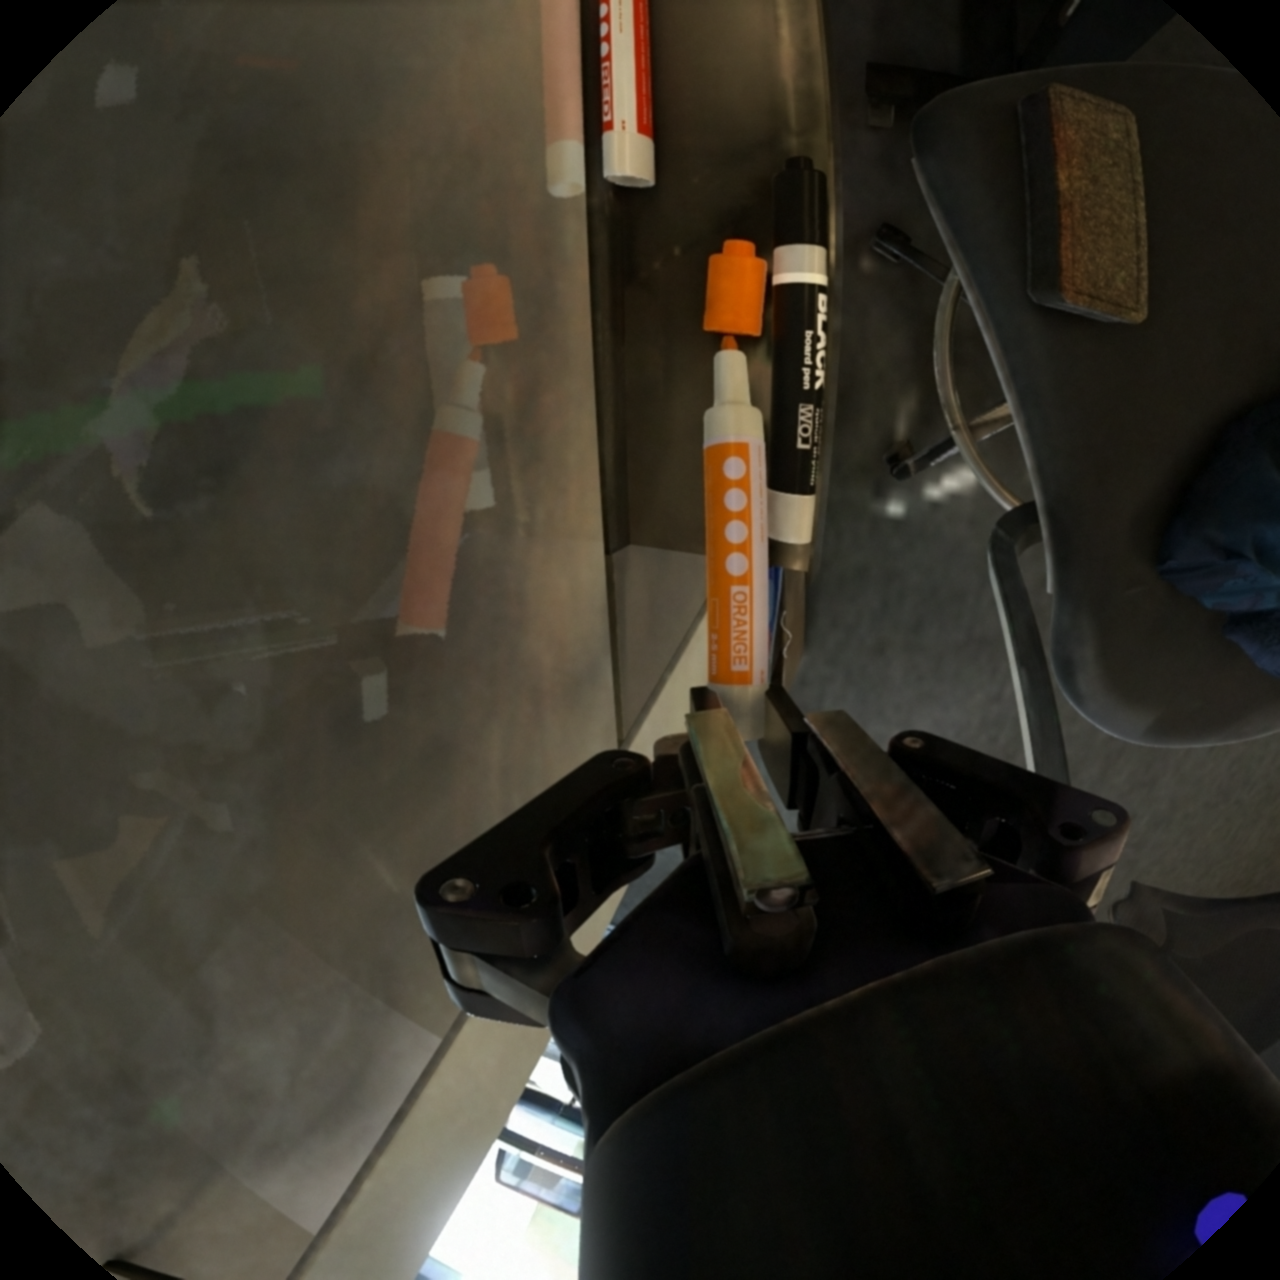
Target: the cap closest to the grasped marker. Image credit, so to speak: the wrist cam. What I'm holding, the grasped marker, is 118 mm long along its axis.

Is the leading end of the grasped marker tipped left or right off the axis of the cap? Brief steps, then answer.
Leading end at (728, 336)
50 mm back along its center line: (735, 497)
If it were straight, that would be at (712, 494)
The difference has a component of 22.1 px right
At about 3.36 px/mm, that's 22.1 / 3.36 = 6.6 mm
Its rear end leans asin(6.6 / 50) = 8° that way, so its leading end points left
So: Left
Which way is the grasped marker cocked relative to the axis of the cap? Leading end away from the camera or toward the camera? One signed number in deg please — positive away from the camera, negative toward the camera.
25
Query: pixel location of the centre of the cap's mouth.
(731, 332)
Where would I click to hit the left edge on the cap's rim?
(709, 330)
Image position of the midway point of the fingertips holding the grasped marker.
(736, 715)
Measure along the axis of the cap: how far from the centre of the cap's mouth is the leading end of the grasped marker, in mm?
1.8 mm
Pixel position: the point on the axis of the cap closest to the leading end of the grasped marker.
(731, 337)
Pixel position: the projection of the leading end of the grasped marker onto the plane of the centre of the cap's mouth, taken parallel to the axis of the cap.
(729, 330)
